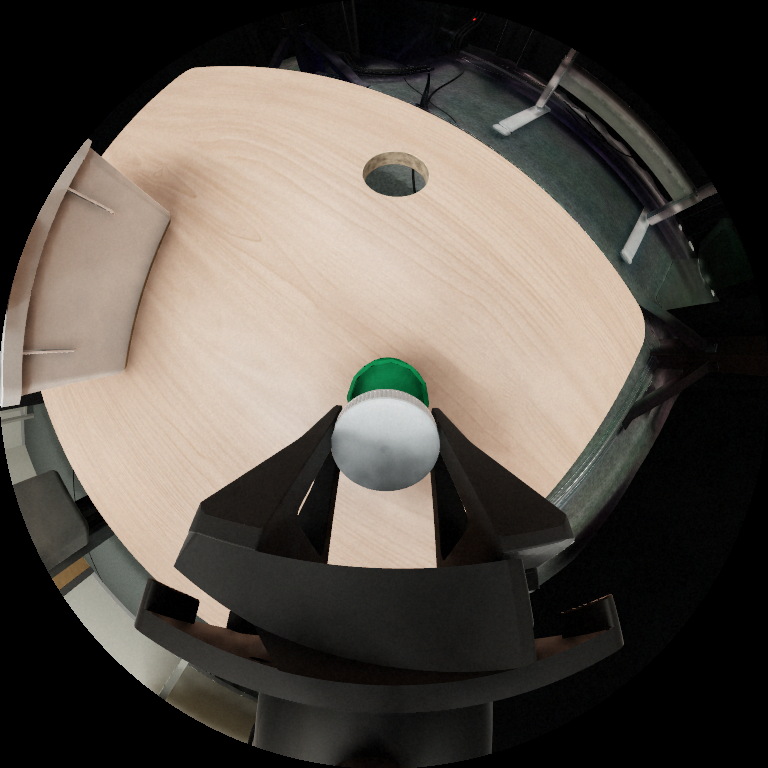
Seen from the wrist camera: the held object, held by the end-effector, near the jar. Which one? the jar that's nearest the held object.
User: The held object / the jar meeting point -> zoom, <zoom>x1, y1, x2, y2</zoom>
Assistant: <zoom>260, 280, 510, 530</zoom>
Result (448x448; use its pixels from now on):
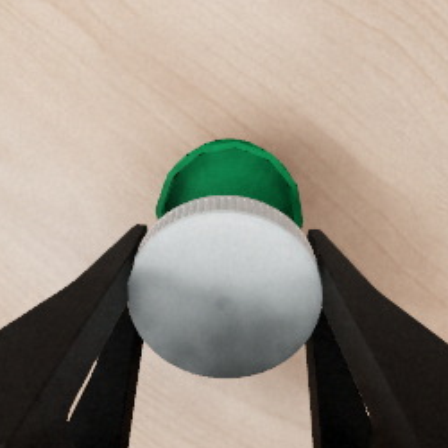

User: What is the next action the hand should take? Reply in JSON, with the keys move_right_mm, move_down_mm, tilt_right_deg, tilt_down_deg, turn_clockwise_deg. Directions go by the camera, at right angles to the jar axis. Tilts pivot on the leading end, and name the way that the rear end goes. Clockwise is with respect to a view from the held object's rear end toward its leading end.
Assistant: {"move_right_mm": 0.9, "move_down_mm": -13.4, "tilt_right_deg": 1, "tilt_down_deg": -13, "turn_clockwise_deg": 0}
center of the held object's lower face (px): [225, 283]
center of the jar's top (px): [229, 216]
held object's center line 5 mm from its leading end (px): [224, 294]
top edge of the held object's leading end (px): [224, 195]
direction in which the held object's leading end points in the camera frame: [0.03, -0.30, 0.95]

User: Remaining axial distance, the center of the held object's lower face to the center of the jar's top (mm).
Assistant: Unclear from nearly end-on: probably 6 to 18 mm. A side view would settle it.
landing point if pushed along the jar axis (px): [225, 271]
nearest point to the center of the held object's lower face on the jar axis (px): [229, 223]
